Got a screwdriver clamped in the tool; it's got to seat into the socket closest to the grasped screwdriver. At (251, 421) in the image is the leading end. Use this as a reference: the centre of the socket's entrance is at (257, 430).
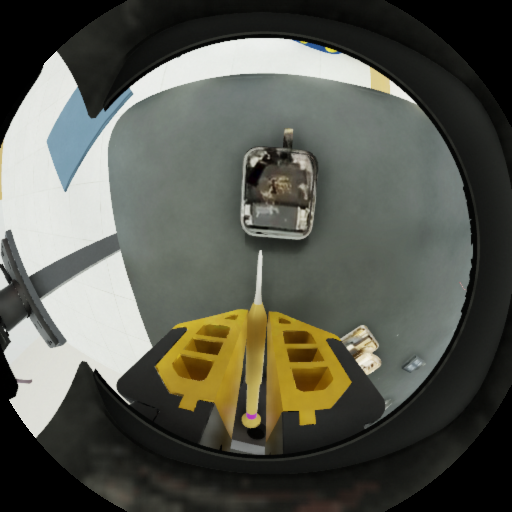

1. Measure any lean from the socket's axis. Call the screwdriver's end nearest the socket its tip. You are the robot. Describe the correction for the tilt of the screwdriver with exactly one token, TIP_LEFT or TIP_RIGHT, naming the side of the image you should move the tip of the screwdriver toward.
TIP_LEFT
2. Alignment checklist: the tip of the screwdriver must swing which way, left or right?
left
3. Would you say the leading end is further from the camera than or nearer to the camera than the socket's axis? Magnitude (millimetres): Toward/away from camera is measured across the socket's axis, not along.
Further, 5.2 mm
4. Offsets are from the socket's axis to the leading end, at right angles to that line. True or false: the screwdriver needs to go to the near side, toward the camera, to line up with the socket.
True
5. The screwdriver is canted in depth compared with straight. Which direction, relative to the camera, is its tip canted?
Toward the camera
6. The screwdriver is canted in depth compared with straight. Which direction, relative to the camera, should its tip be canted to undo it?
Away from the camera
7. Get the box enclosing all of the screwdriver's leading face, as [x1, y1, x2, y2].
[241, 414, 260, 428]
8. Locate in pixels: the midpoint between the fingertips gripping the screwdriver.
(257, 318)
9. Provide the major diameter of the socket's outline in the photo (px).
21 px
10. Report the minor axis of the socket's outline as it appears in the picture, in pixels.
17 px
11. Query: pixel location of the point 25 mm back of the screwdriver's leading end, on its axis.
(252, 403)
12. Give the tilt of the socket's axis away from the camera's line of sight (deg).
19°
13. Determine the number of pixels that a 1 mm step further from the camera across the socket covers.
1.1
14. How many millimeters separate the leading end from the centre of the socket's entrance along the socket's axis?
Hard to tell from this far: roughly 0 to 13 mm. A closer look would settle it.
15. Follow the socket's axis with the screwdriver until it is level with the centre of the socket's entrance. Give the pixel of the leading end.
(250, 422)
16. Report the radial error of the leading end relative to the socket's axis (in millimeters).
8.4 mm
